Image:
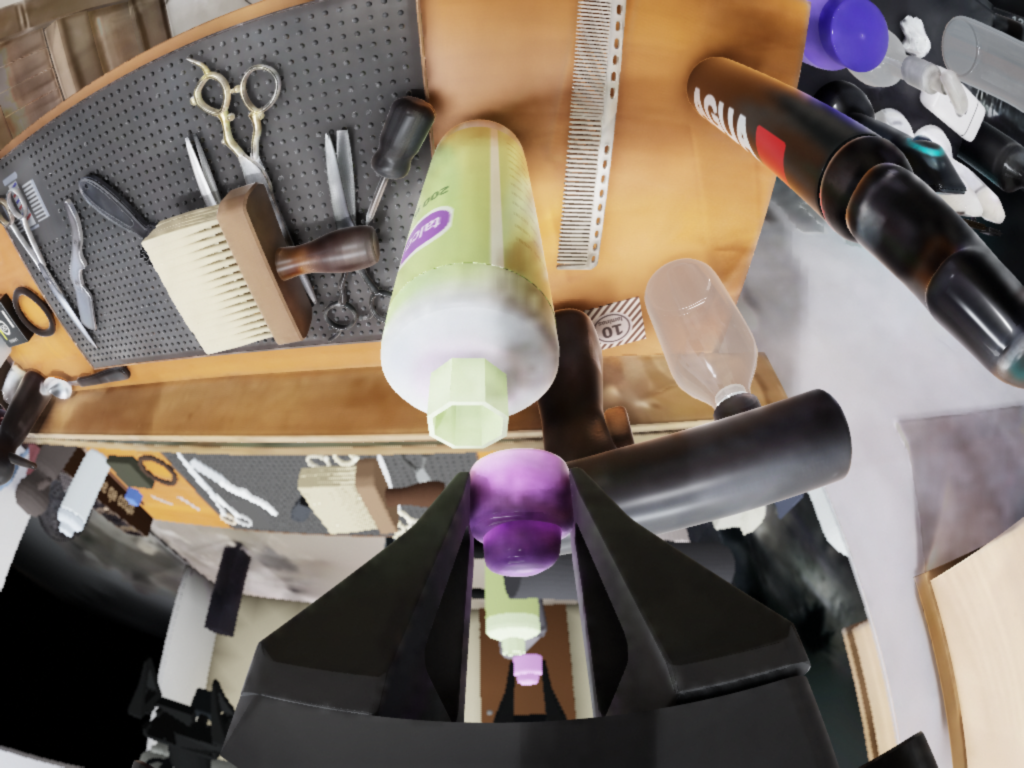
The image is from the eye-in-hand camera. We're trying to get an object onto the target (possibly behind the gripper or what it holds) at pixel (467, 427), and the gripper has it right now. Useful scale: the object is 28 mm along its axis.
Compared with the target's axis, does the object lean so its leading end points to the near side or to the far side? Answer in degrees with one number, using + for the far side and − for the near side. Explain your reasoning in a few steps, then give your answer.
Leading end at (519, 472)
20 mm back along its center line: (522, 540)
If it were straight, that would be at (522, 539)
The difference has a component of 0.5 px to the far side
At about 1.43 px/mm, that's 0.5 / 1.43 = 0.3 mm
Its back end leans asin(0.3 / 20) = 1° that way, so its leading end points to the near side
Final answer: -1
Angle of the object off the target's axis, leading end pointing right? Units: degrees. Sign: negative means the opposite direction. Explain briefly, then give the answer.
Leading end at (519, 472)
20 mm back along its center line: (522, 540)
If it were straight, that would be at (522, 539)
The difference has a component of 0.2 px left
At about 3.94 px/mm, that's 0.2 / 3.94 = 0.1 mm
Its back end leans asin(0.1 / 20) = 0° that way
Final answer: 0
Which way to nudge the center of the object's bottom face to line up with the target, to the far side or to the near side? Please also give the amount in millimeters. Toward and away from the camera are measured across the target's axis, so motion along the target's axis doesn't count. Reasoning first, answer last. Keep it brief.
Leading end at (519, 472), target at (467, 427)
Gap along the axis ≈ 6.4 mm
Pushed straight on, it lands at (517, 453)
Its miss has a component of 27.0 px to the far side
Scale that way ≈ 2.06 px/mm
Offset = 27.0 / 2.06 = 13.1 mm
Final answer: near side, 13.1 mm
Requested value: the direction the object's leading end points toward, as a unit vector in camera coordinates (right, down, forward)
[-0.04, -0.76, 0.65]
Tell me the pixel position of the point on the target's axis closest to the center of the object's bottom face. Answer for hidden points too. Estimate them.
(467, 447)
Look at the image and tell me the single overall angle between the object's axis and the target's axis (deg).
1°
